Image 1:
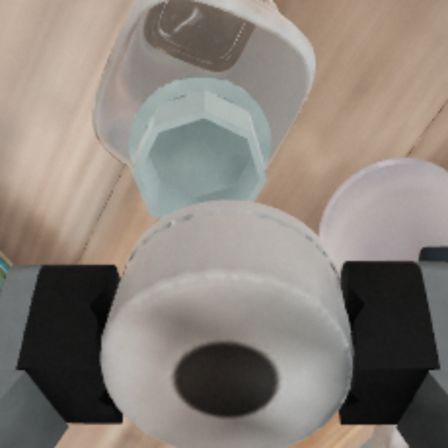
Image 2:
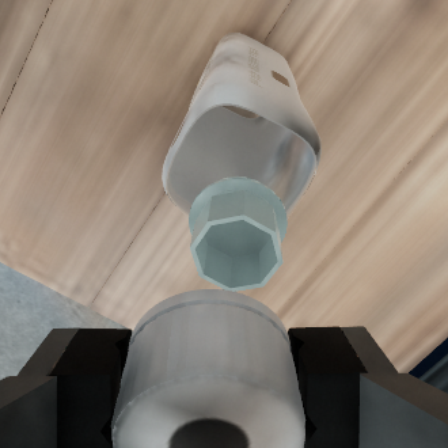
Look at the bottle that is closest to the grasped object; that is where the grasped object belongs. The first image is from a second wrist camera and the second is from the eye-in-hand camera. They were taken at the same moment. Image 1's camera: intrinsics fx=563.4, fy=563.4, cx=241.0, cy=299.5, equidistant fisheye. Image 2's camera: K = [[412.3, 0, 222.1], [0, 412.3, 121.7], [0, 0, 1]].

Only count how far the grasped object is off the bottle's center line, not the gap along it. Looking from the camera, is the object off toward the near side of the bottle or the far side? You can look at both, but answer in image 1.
Far side

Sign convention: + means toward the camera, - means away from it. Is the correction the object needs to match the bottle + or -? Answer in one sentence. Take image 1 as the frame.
The correction is +.

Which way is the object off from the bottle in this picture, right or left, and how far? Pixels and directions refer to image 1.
Right, 5 mm

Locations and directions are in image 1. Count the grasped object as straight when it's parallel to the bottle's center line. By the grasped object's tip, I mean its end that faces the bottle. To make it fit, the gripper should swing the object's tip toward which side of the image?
Left
